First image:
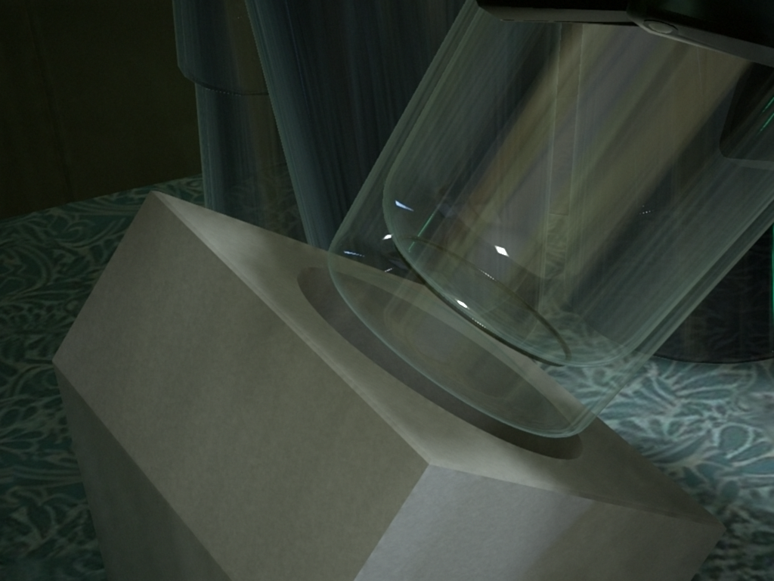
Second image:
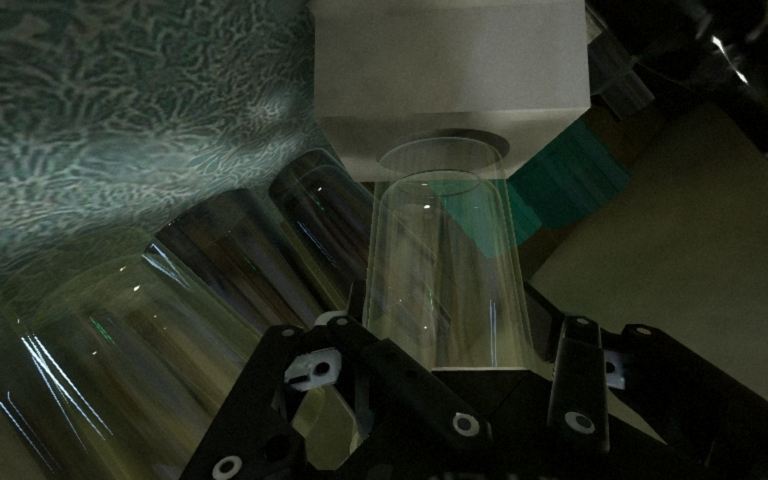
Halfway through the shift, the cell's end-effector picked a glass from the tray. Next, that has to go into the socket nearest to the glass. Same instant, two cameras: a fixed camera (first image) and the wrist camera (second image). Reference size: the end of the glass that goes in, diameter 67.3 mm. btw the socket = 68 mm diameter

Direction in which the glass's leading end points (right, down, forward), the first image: [-0.55, 0.80, 0.25]
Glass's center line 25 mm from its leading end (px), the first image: x=519, y=249
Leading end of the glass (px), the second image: x=437, y=162
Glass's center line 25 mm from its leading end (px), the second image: x=438, y=208
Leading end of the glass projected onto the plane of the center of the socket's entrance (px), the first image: x=442, y=358
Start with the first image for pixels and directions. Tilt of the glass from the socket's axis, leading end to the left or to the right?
Left
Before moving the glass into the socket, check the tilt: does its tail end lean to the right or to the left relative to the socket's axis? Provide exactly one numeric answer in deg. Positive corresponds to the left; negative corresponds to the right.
-3
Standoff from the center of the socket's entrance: 3 mm
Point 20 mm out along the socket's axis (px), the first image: x=493, y=277
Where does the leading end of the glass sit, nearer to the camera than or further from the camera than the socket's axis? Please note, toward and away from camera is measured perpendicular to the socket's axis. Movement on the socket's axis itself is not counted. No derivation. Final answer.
Further
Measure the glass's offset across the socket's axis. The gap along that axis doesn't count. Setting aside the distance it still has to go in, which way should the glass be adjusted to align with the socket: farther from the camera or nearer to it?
Nearer
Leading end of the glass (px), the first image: x=449, y=347
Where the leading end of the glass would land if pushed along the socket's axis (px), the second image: x=437, y=157
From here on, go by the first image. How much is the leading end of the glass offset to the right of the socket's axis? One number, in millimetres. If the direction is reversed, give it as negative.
0
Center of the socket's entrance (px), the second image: x=440, y=156
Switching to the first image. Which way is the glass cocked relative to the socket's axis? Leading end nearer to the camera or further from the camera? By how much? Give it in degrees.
Further, 3 deg
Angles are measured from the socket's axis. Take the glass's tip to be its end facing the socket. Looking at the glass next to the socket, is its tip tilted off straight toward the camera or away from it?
Its tip is tilted off away from the camera.
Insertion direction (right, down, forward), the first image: [-0.52, 0.83, 0.20]
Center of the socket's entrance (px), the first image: x=441, y=359
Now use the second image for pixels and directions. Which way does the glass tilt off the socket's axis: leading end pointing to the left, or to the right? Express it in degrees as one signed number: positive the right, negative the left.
-1
